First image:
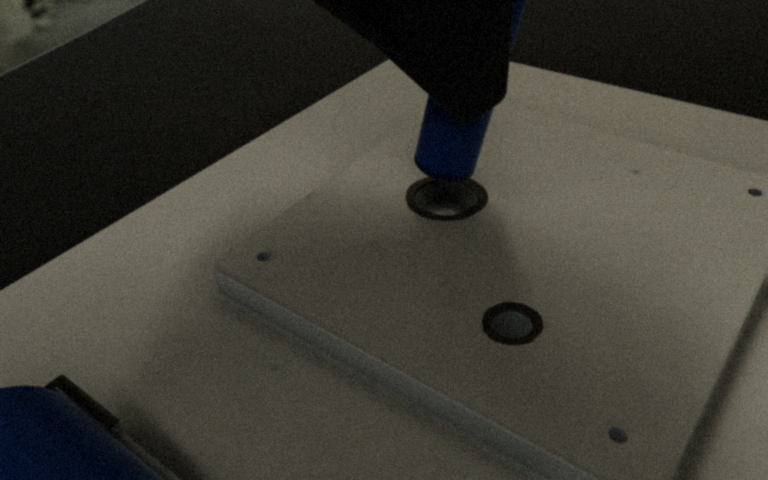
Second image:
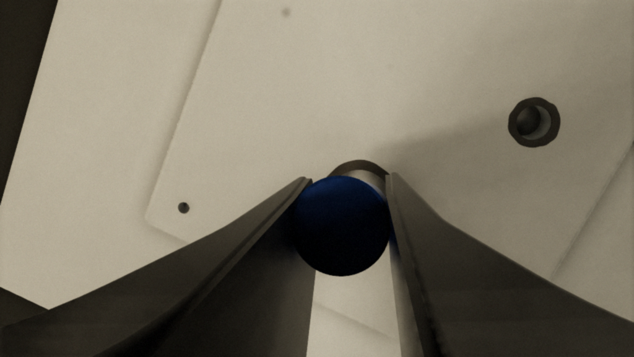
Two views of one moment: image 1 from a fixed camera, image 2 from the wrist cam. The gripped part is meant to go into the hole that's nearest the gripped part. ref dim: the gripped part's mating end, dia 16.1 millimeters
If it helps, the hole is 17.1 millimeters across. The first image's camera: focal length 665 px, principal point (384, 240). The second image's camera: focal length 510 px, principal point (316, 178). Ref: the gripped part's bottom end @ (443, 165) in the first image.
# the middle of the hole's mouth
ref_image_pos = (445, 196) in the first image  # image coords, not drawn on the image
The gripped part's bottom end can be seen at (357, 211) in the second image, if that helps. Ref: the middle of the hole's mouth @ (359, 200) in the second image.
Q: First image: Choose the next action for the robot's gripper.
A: Tilt the gripped part's back end 13 degrees left, pivoting on its leading end. Then slide it straight in.
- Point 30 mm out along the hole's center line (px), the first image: (445, 94)
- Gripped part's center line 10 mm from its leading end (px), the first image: (452, 132)
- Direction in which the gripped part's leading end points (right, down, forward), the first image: [-0.17, 0.75, 0.64]
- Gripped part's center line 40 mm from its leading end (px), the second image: (343, 221)
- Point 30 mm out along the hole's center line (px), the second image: (352, 234)
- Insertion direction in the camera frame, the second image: [0.13, -0.20, 0.97]
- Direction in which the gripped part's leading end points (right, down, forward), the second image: [0.14, 0.02, 0.99]
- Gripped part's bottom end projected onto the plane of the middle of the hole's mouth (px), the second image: (359, 202)
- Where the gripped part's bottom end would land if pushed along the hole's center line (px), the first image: (443, 196)
